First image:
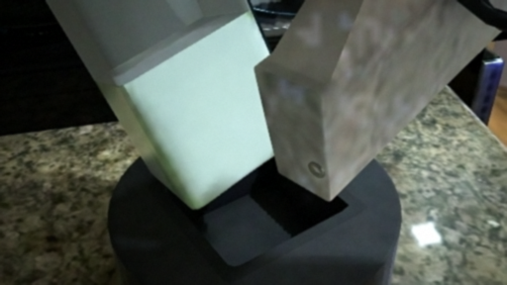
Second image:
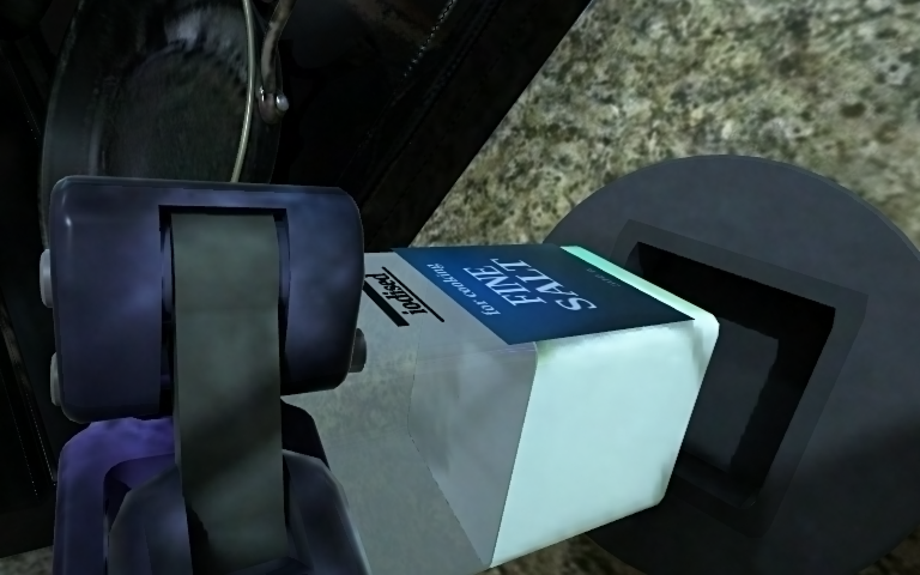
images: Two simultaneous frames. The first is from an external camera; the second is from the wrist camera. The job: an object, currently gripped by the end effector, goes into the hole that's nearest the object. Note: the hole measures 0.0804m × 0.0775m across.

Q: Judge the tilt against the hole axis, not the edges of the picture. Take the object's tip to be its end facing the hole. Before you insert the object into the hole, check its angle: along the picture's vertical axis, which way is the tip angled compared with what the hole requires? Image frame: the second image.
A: Up
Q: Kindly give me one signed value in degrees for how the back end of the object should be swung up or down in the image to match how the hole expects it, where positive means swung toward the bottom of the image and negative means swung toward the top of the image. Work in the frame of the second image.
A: -2°
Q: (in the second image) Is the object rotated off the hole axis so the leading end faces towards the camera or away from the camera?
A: towards
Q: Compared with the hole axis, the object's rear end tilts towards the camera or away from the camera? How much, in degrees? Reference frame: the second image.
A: 24 degrees away
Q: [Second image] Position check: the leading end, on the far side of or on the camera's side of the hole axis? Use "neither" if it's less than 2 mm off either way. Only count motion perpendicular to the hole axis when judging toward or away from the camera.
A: far side
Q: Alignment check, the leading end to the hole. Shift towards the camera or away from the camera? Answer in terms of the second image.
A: towards
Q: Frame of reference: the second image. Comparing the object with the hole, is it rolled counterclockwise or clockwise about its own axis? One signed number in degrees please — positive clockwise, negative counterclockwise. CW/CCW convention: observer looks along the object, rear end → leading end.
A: 2
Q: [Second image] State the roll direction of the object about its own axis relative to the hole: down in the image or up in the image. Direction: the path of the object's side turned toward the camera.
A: down
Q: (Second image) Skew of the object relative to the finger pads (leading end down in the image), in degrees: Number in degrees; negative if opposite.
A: -1
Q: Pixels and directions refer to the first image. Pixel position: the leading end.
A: x=224, y=155
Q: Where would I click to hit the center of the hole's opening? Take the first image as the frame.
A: x=254, y=196
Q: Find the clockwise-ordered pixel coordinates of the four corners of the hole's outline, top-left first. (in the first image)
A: x=161, y=187, x=271, y=141, x=351, y=206, x=232, y=269
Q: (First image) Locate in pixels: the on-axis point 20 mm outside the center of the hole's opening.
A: x=253, y=169
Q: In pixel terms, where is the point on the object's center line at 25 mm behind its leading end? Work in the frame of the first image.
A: x=205, y=119
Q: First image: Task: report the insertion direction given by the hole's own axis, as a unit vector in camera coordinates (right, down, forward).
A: [0.02, 0.81, 0.59]
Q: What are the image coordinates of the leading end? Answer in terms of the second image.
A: x=617, y=366
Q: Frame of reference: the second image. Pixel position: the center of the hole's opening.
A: x=687, y=368
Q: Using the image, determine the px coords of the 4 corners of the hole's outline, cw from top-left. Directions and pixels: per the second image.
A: x=634, y=240, x=841, y=308, x=749, y=515, x=567, y=415
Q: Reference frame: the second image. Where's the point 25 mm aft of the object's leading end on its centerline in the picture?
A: x=567, y=376
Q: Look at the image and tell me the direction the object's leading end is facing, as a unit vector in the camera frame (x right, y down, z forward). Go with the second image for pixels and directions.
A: [0.85, -0.06, 0.52]
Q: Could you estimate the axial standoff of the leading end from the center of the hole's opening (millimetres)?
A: 21.6
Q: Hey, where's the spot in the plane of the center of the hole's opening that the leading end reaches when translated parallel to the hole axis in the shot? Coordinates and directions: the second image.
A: x=636, y=364
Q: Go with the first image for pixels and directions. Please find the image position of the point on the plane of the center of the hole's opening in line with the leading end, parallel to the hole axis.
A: x=226, y=184
